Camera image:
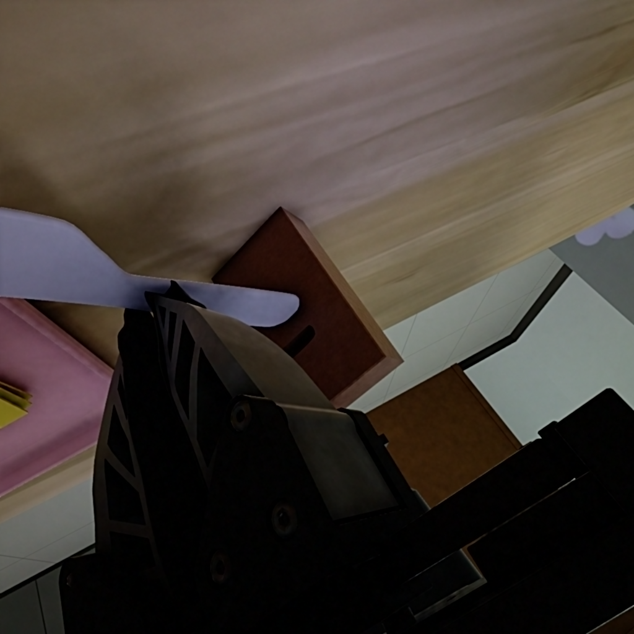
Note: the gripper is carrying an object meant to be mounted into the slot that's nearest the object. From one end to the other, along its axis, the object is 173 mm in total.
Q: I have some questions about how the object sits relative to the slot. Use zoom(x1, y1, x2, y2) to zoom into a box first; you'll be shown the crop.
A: zoom(140, 230, 340, 430)
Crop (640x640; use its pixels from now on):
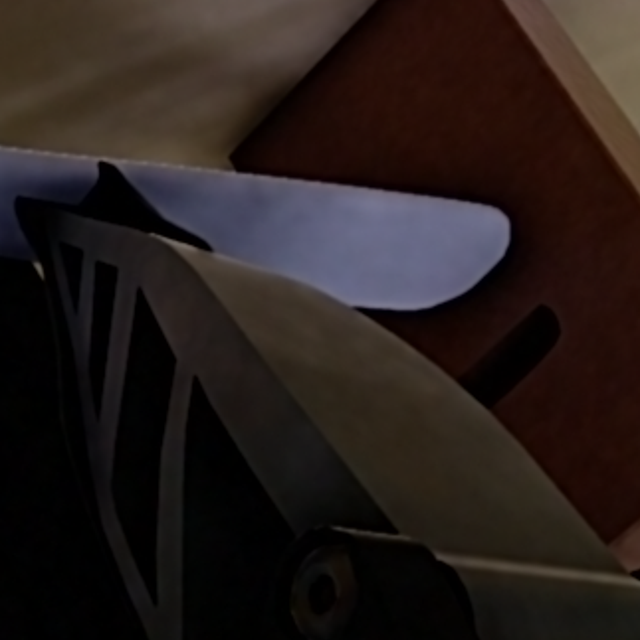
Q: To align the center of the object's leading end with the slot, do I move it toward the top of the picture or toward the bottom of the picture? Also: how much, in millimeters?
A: 13 mm down
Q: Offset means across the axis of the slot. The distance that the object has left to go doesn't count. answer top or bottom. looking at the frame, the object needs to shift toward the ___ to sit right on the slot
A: bottom
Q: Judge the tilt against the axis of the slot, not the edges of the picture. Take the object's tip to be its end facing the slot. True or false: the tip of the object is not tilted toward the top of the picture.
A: False
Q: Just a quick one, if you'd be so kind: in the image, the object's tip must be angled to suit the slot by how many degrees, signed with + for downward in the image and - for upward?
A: +5°
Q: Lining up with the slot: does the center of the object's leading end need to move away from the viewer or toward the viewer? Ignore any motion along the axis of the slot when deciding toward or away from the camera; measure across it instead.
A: toward
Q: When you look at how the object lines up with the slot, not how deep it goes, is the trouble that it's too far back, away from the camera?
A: Yes
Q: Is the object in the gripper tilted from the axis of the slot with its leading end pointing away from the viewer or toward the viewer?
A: away
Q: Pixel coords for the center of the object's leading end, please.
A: [483, 268]
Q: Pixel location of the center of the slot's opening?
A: [496, 373]
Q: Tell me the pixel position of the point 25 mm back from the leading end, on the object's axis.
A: [375, 251]
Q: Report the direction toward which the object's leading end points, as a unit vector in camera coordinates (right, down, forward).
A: [0.48, 0.08, 0.87]
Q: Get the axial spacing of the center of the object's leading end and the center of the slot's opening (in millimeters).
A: 2
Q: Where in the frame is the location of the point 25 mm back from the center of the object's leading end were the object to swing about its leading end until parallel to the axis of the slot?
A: [367, 231]
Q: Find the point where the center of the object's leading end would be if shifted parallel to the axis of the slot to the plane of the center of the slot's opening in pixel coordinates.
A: [492, 271]
